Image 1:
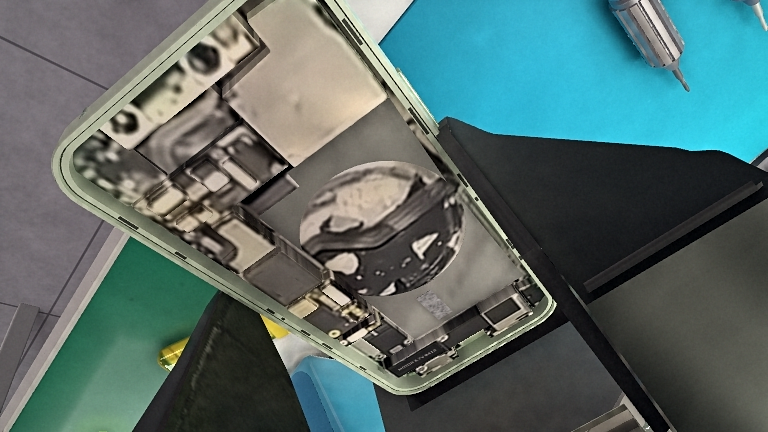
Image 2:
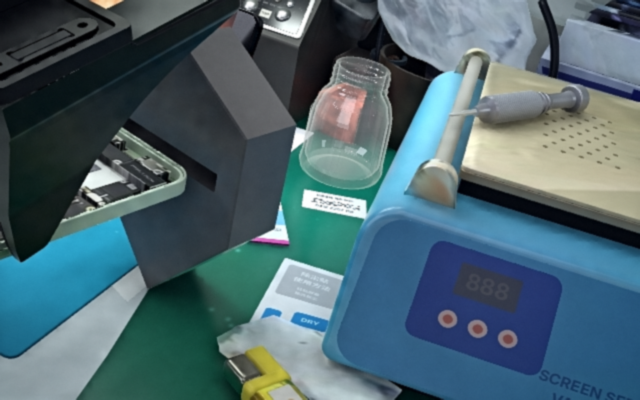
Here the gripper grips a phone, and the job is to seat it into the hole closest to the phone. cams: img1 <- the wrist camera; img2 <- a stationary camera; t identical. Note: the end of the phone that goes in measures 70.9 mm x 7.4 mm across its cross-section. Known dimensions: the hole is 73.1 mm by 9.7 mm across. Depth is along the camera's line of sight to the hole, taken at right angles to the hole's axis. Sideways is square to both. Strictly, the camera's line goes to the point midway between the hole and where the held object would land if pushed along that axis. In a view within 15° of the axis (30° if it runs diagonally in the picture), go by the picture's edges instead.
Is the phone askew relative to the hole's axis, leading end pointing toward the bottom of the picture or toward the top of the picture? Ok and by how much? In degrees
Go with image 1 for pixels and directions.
up, 1.2 degrees
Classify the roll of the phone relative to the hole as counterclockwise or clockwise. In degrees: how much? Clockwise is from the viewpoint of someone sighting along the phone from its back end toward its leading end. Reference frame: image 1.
clockwise, 1.0 degrees
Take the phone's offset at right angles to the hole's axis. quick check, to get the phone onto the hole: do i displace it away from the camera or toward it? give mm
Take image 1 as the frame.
away from the camera, 2.4 mm
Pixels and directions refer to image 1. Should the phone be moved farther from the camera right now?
Yes
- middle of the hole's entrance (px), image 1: (483, 357)
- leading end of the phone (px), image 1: (478, 349)
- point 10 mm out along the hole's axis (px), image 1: (473, 347)
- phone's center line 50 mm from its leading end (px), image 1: (411, 289)
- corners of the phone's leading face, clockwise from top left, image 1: (412, 378), (541, 302), (550, 318), (417, 395)
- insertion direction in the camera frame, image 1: [0.53, 0.57, 0.63]
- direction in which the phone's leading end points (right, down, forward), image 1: [0.54, 0.55, 0.63]
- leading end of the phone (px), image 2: (145, 149)
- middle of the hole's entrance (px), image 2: (163, 149)
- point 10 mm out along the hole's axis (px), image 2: (146, 154)
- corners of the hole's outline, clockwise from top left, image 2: (116, 109), (217, 174), (214, 192), (115, 127)
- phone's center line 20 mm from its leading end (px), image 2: (110, 159)
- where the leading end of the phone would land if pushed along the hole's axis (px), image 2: (162, 144)
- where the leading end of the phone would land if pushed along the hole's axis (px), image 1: (488, 360)
